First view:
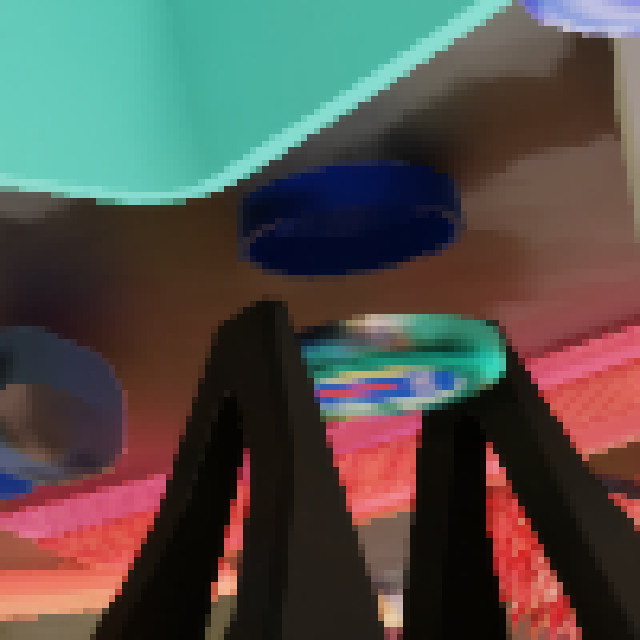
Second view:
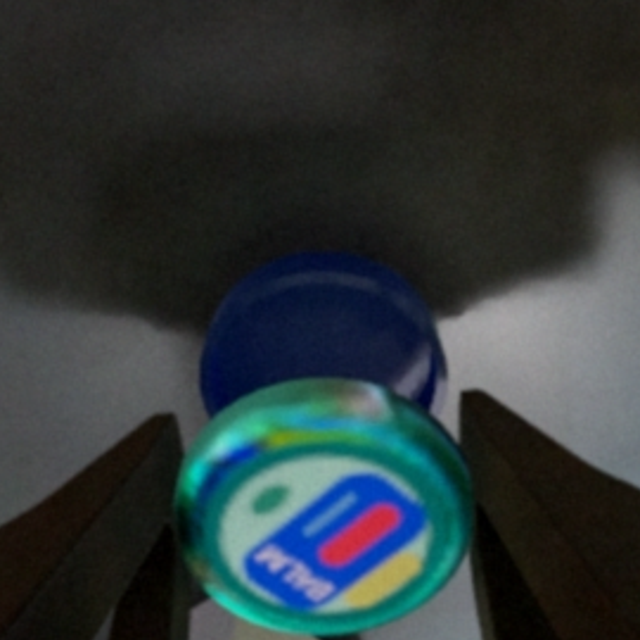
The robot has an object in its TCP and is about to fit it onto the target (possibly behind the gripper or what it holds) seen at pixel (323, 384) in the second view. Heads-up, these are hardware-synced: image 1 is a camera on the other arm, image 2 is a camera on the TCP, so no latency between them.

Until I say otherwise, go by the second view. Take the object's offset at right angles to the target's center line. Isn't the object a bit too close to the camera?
No
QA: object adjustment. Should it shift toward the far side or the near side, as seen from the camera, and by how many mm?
Near side, 4.1 mm
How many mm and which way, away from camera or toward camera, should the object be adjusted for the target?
4.1 mm toward the camera.
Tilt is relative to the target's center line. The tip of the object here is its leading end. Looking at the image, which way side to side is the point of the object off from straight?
Left
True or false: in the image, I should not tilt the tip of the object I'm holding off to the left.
True
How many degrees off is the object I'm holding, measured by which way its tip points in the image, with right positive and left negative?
-1.6°
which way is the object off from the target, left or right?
right
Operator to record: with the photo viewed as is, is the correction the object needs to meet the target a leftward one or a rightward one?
Leftward
